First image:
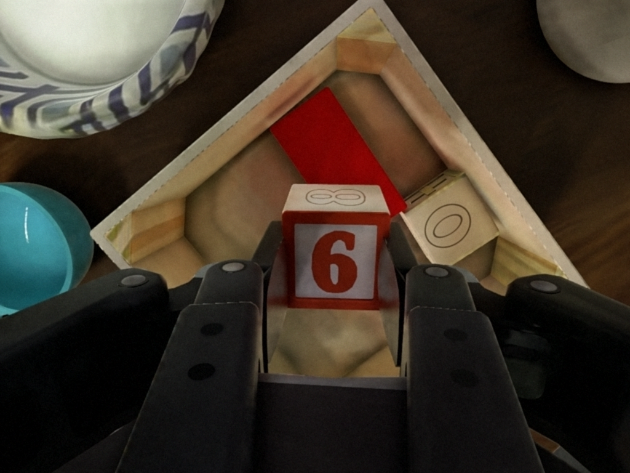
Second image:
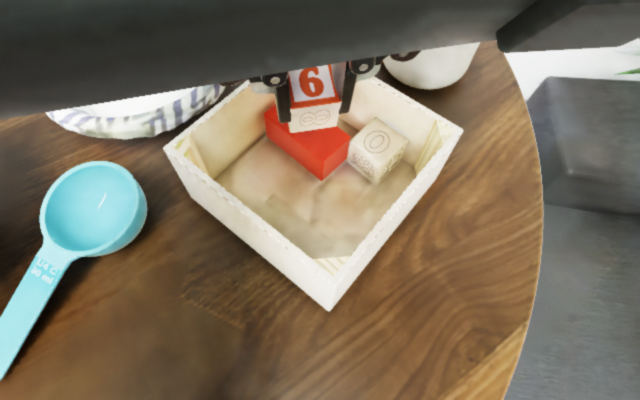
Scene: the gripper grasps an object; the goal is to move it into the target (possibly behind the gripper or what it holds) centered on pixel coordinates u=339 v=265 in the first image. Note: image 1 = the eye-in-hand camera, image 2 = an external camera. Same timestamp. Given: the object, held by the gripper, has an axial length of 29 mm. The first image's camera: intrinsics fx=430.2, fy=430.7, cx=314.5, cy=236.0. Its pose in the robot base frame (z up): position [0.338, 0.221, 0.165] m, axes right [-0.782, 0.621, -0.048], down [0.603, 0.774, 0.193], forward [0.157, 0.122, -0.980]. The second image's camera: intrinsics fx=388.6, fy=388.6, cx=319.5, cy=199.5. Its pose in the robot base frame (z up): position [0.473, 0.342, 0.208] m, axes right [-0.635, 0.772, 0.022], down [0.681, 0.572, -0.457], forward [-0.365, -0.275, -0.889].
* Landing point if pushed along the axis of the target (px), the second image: [309, 119]
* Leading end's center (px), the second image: [309, 109]

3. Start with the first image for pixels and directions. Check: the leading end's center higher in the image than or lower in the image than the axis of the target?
Higher

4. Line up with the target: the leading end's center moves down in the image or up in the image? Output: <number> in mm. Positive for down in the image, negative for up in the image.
15.9
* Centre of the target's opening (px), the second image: [317, 138]

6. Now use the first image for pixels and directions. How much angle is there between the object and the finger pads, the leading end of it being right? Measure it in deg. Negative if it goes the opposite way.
0
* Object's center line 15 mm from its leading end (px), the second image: [310, 95]
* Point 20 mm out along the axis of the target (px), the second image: [317, 117]
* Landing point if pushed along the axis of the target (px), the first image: [334, 221]

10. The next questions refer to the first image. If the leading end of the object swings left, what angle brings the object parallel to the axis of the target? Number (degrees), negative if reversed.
0

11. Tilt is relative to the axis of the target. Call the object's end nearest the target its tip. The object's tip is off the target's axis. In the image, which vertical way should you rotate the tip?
Down
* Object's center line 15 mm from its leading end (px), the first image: [334, 243]
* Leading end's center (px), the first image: [334, 226]
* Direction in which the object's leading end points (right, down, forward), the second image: [-0.06, 0.30, 0.95]
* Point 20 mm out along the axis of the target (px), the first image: [339, 281]
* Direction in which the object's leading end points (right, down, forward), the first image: [0.05, -0.36, 0.93]
